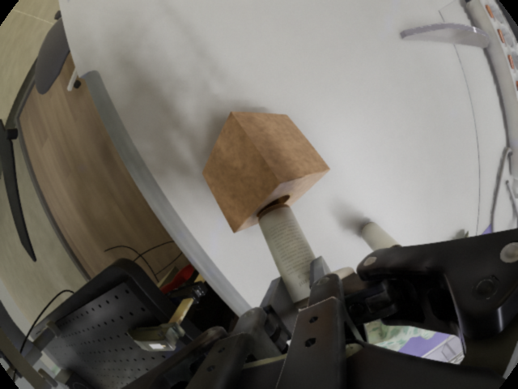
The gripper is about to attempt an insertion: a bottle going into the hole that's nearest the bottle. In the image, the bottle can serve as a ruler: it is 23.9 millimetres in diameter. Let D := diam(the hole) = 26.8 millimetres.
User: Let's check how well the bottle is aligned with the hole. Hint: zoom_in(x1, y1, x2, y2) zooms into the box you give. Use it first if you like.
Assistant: zoom_in(230, 160, 390, 320)
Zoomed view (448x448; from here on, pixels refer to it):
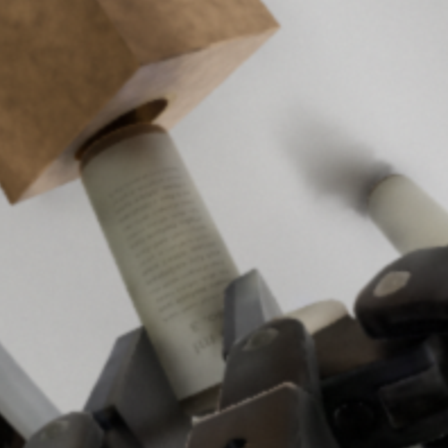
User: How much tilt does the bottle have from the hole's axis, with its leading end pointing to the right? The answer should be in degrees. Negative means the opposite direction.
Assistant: 6.2
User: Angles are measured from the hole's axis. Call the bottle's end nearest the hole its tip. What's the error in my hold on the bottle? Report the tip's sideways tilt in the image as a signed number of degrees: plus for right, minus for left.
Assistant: 6.2°
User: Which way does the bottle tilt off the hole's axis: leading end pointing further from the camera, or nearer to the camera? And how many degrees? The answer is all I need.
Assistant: 14.0 degrees further
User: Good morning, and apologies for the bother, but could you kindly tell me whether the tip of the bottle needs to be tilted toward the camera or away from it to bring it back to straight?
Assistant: Toward
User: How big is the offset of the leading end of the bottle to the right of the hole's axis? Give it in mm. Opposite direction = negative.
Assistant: -2
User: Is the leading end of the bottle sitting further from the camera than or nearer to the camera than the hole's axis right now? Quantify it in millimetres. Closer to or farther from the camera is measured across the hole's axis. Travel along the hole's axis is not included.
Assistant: Unclear from this view: probably between 9 mm nearer and 2 mm further. A closer look or another angle would help.
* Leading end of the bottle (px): (121, 148)
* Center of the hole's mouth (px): (121, 130)
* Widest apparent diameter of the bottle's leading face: 97 px
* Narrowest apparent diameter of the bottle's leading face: 41 px
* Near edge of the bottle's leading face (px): (110, 129)
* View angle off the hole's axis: 77.5 degrees
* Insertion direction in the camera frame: [-0.50, -0.81, 0.30]
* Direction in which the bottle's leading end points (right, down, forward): [-0.35, -0.78, 0.51]
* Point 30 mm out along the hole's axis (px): (188, 236)
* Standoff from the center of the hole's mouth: 4 mm
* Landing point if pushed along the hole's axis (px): (113, 135)
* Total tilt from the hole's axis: 15.3 degrees
